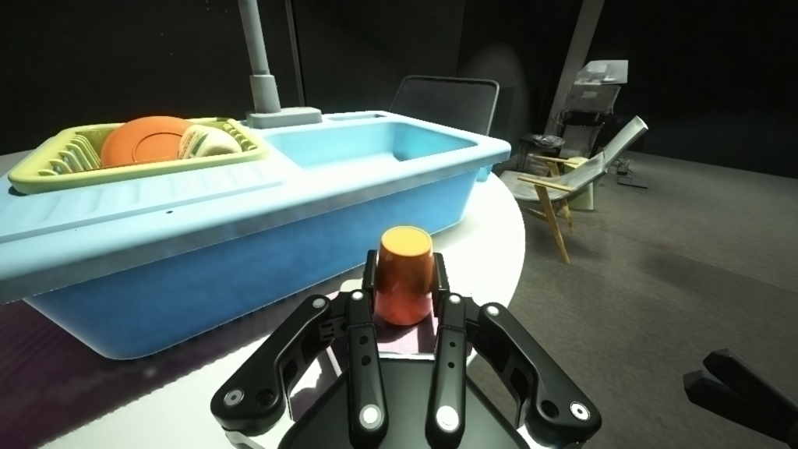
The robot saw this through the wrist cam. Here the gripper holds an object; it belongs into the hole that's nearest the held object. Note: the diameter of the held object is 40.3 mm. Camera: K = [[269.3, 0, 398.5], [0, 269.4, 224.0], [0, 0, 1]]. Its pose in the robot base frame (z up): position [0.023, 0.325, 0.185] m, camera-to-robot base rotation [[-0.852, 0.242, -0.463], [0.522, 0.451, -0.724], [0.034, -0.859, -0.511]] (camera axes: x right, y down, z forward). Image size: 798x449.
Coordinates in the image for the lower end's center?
(402, 301)

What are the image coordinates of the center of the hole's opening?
(396, 303)

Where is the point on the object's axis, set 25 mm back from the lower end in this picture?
(404, 274)

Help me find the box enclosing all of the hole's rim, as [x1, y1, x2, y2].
[365, 282, 428, 330]

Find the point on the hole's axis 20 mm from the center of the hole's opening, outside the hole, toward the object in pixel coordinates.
(397, 282)

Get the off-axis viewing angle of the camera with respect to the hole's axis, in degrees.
43

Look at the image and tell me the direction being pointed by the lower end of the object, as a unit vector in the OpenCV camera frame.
[-0.04, 0.85, 0.53]

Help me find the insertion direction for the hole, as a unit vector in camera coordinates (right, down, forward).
[-0.03, 0.86, 0.51]

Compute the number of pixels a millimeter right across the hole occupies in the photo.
1.4

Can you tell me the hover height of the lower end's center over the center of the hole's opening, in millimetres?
3

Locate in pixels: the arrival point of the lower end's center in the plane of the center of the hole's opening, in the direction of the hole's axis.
(402, 304)

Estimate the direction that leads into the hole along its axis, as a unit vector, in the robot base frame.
[0.00, 0.00, -1.00]

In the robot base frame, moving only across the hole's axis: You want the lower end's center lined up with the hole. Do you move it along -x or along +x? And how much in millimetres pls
3 mm +x

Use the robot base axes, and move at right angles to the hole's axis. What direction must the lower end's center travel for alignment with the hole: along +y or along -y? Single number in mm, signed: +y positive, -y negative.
-2

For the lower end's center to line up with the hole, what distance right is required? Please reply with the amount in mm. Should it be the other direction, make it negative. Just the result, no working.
-4

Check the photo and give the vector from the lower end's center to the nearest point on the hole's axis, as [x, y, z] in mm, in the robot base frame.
[3.1, -2.2, 0.0]
